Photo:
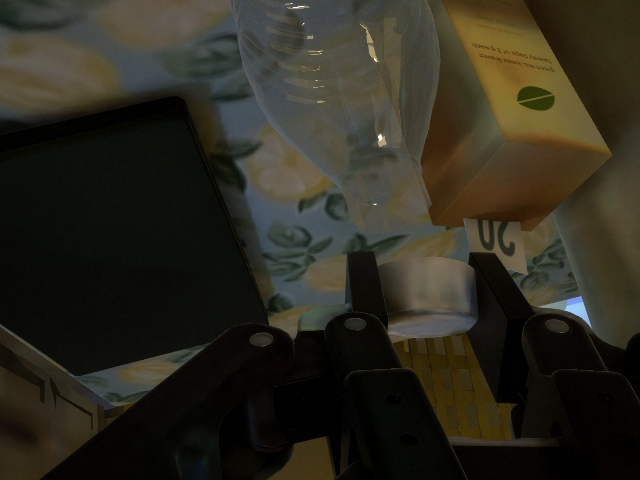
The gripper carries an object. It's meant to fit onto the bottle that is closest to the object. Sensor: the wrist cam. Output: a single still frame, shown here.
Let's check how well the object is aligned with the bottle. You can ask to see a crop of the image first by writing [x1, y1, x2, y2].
[300, 160, 530, 390]
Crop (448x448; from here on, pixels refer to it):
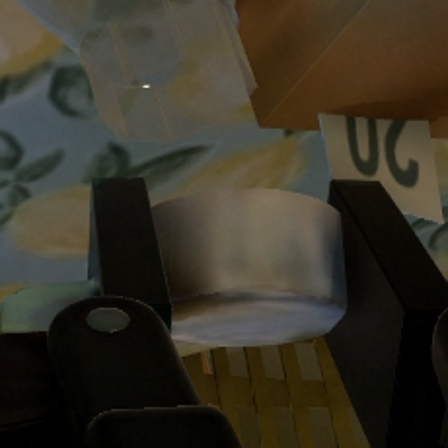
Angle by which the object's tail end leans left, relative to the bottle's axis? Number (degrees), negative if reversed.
+14
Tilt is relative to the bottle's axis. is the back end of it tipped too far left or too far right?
left
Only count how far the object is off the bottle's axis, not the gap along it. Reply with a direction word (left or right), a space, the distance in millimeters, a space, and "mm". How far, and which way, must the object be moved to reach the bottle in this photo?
left 2.5 mm
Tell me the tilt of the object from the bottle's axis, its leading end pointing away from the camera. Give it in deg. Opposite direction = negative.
-5
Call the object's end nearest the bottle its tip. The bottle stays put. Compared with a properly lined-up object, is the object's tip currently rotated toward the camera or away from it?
The tip is rotated 5° toward the camera.
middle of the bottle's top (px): x=178, y=101
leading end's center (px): x=236, y=221
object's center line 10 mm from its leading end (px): x=239, y=293
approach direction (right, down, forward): [-0.20, -0.84, 0.50]
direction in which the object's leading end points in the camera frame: [0.01, -0.93, 0.38]
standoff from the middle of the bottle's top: 20.4 mm
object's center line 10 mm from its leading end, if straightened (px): x=257, y=288
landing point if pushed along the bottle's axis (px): x=195, y=97
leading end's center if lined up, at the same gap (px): x=217, y=225
